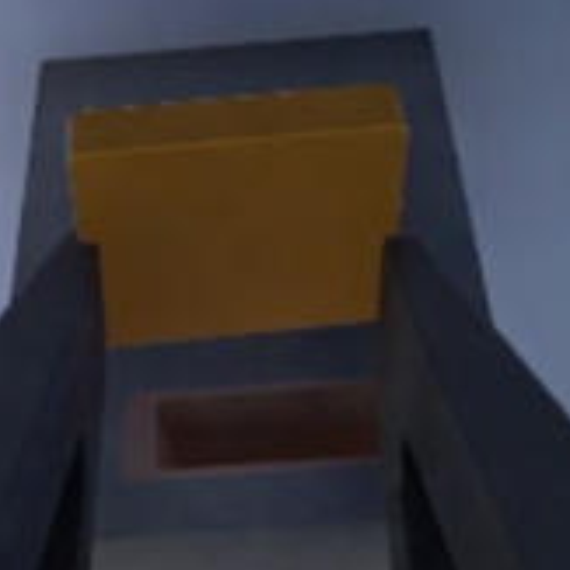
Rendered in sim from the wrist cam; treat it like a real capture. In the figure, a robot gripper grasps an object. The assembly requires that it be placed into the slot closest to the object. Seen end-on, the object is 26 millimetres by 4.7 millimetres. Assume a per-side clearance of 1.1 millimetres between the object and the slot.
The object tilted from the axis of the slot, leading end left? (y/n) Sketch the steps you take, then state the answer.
Leading end at (240, 310)
20 mm back along its center line: (237, 167)
If it were straight, that would be at (217, 170)
The difference has a component of 20.6 px right
At about 12.58 px/mm, that's 20.6 / 12.58 = 1.6 mm
Its rear end leans asin(1.6 / 20) = 5° that way, so its leading end points left
So: yes
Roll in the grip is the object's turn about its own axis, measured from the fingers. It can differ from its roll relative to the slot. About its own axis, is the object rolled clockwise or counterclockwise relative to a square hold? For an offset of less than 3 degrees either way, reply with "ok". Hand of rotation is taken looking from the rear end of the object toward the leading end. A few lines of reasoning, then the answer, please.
Across its leading end, its midline runs from (94, 325) to (384, 296)
Square in the fingers, that would run from (94, 310) to (386, 310)
So it's rolled about 6° counterclockwise
So: counterclockwise
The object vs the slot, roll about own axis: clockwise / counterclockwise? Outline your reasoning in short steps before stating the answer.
Across its leading end, its midline runs from (94, 325) to (384, 296)
Matched to the slot, that would run from (94, 315) to (386, 306)
So it's rolled about 4° counterclockwise
So: counterclockwise
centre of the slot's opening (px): (297, 424)
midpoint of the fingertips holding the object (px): (241, 291)
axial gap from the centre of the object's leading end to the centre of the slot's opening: 21.3 mm
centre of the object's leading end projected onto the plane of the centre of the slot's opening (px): (260, 430)
